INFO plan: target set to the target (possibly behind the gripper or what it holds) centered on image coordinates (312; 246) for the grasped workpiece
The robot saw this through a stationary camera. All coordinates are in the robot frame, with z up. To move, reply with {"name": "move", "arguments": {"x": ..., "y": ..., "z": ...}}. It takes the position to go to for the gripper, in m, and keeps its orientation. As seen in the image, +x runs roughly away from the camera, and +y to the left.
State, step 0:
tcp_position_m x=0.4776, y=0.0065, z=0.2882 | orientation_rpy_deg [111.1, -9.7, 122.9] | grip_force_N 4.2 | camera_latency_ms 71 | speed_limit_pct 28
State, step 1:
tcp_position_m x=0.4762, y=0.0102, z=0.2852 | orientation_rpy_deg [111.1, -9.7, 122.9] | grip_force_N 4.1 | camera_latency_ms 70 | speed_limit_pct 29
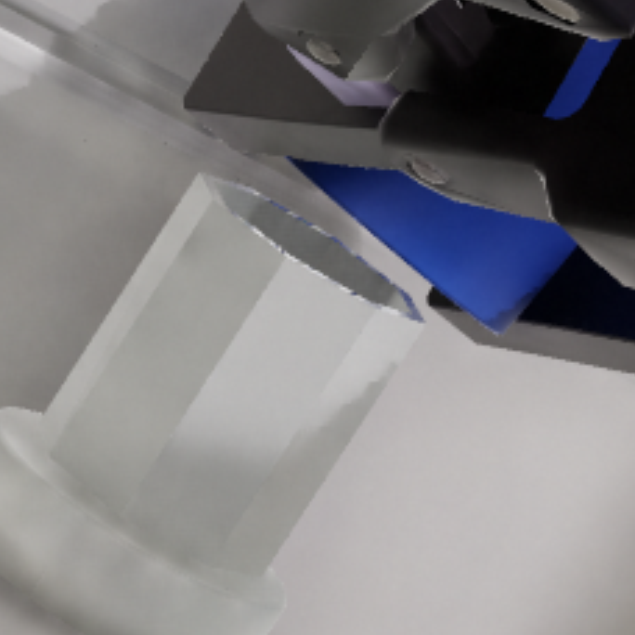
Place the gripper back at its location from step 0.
{"name": "move", "arguments": {"x": 0.4776, "y": 0.0065, "z": 0.2882}}
